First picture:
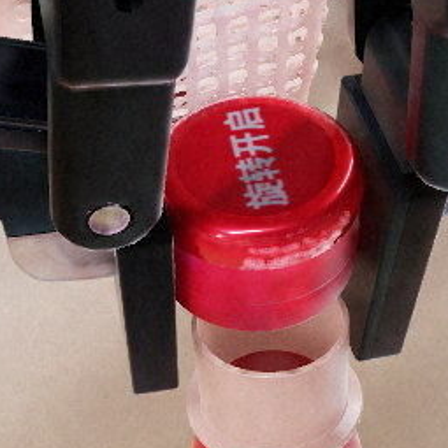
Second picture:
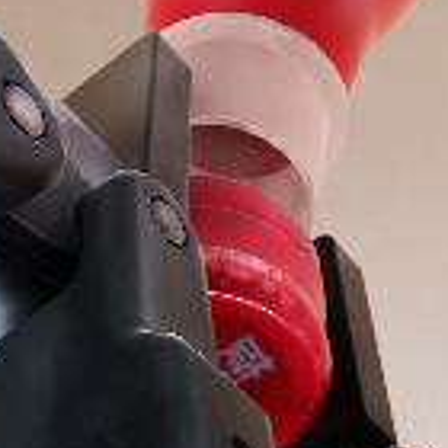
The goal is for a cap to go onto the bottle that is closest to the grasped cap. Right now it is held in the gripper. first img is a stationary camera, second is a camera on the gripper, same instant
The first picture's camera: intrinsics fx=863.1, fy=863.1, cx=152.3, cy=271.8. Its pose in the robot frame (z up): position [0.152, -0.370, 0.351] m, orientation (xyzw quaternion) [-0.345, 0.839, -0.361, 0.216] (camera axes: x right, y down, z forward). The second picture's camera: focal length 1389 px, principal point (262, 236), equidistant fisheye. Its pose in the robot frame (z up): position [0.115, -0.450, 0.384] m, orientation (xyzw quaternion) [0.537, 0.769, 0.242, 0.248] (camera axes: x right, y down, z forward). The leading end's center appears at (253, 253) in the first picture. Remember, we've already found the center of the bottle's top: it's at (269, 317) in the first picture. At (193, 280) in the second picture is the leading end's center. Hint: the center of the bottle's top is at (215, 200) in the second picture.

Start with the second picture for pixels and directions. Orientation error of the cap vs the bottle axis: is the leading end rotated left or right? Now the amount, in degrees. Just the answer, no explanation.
Left, 7 degrees
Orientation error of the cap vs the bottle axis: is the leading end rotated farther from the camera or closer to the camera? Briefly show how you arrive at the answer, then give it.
If it were straight, the cap would be seen about 43° from end-on
It's seen about 35° from end-on
Its tail end leans 43 - 35 = 8° closer to the camera, so its leading end points farther from the camera
Answer: Farther
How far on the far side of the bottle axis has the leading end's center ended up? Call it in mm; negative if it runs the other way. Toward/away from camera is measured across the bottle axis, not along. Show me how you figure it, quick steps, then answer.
The second picture: leading end at (193, 280), bottle at (215, 200)
The first picture: leading end at (253, 253), bottle at (269, 317)
Let g be the gap along the axis, d the offset away from the second picture's camera, and s the offset to the right in the second picture
s ≈ -0.2 mm
In the second picture it looks 9.1 mm out along the axis: 0.64 g + 0.77 d = 9.1
In the first picture it looks -1.9 mm across the axis (right is positive): -0.79 d - 0.61 s = -1.9
Solving: g = 11.1 mm, d = 2.6 mm
Answer: 2.6
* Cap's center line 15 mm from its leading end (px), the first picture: (254, 180)
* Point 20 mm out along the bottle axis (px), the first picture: (265, 211)
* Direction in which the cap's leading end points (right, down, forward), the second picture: [-0.03, -0.55, 0.84]
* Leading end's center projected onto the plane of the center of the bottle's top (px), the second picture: (209, 216)
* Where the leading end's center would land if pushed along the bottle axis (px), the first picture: (256, 310)
